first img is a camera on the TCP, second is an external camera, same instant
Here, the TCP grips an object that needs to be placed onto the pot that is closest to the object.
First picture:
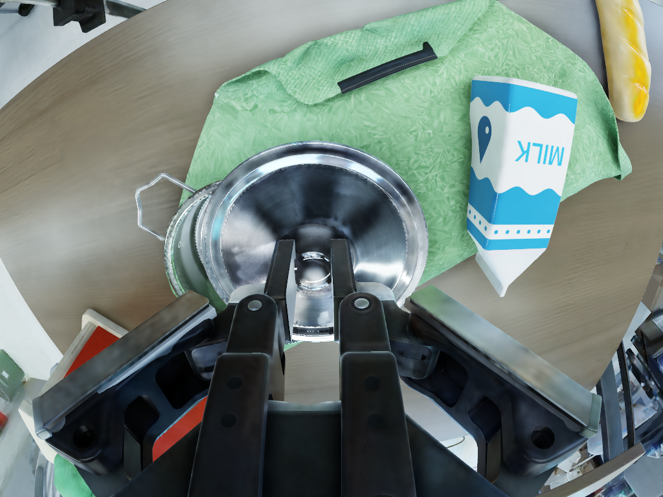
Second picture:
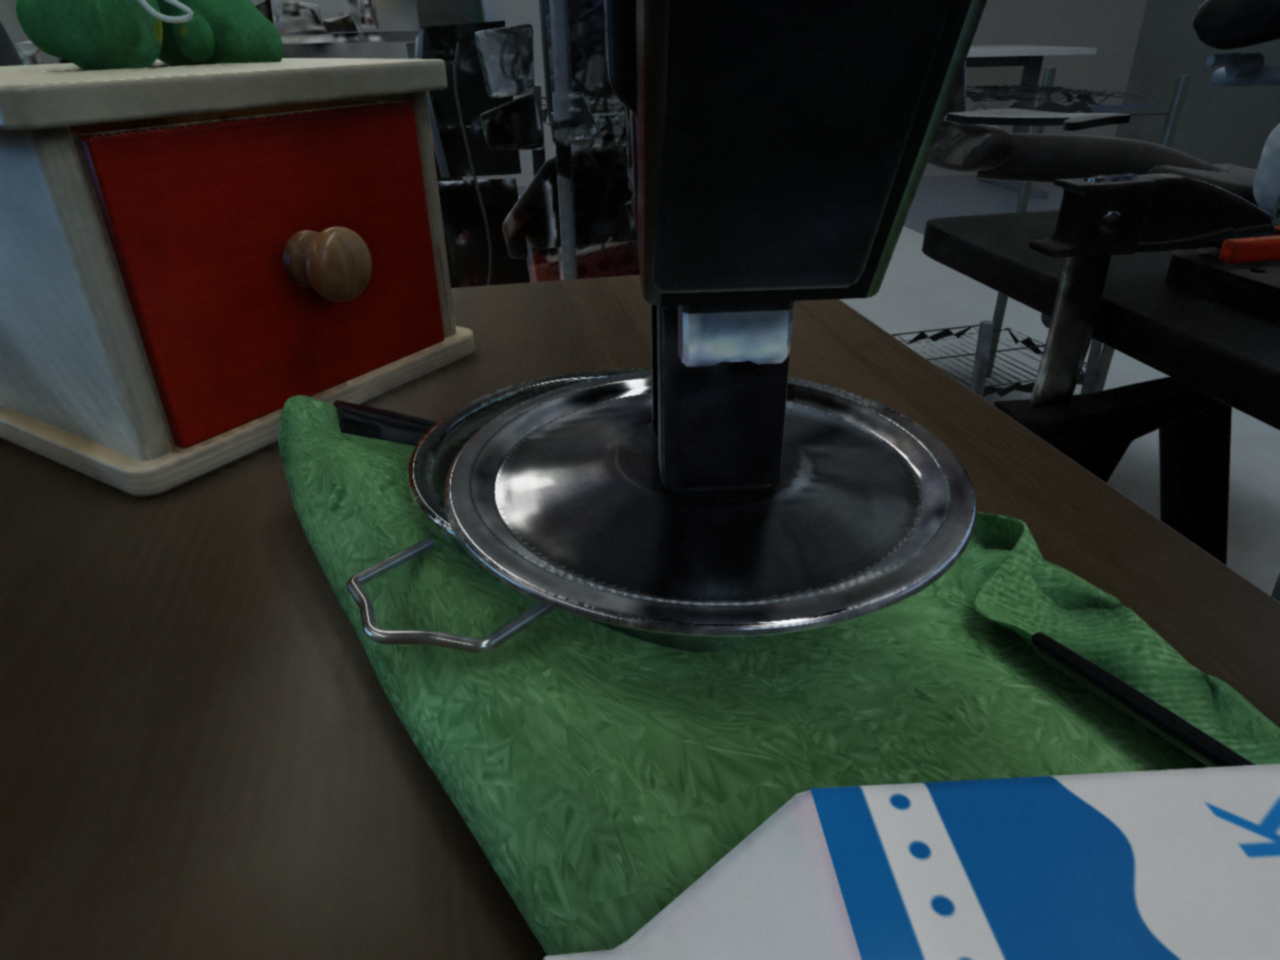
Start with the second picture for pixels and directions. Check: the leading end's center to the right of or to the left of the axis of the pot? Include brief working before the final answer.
Leading end at (704, 475), pot at (627, 444)
Gap along the axis ≈ 6.6 mm
Pushed straight on, it lands at (704, 504)
Its miss has a component of 76.1 px to the right
Scale that way ≈ 4.68 px/mm
Offset = 76.1 / 4.68 = 16.3 mm
So: right

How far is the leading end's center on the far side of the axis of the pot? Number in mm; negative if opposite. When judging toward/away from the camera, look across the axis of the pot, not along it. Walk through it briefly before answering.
The second picture: leading end at (704, 475), pot at (627, 444)
The first picture: leading end at (313, 256), pot at (256, 276)
Let g be the gap along the axis, d the offset away from the second picture's camera, and s the offset to the right in the second picture
s ≈ 16.3 mm
In the second picture it looks -6.4 mm out along the axis: 0.9 g + 0.44 d - 0.02 s = -6.4
In the first picture it looks 20.6 mm across the axis (right is positive): -0.95 d - 0.32 s = 20.6
Solving: g = 6.5 mm, d = -27.2 mm
So: -27.2

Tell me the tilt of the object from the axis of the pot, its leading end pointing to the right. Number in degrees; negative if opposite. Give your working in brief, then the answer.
Leading end at (704, 475)
10 mm back along its center line: (706, 429)
If it were straight, that would be at (706, 429)
The difference has a component of 0.4 px to the right
At about 5.28 px/mm, that's 0.4 / 5.28 = 0.1 mm
Its rear end leans asin(0.1 / 10) = 1° that way, so its leading end points to the left
So: -1

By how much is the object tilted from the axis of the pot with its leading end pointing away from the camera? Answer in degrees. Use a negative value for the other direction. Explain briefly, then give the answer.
Leading end at (704, 475)
10 mm back along its center line: (706, 429)
If it were straight, that would be at (706, 429)
The difference has a component of 0.2 px nearer to the camera
At about 2.26 px/mm, that's 0.2 / 2.26 = 0.1 mm
Its rear end leans asin(0.1 / 10) = 1° that way, so its leading end points further from the camera
So: 1
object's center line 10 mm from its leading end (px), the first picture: (312, 269)
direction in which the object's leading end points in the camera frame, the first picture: [-0.02, -0.49, 0.87]
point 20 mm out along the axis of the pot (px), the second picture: (625, 361)
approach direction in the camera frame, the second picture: [0.02, 0.88, 0.48]
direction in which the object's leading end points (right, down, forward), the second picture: [0.01, 0.87, 0.49]
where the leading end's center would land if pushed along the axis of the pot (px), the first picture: (314, 249)
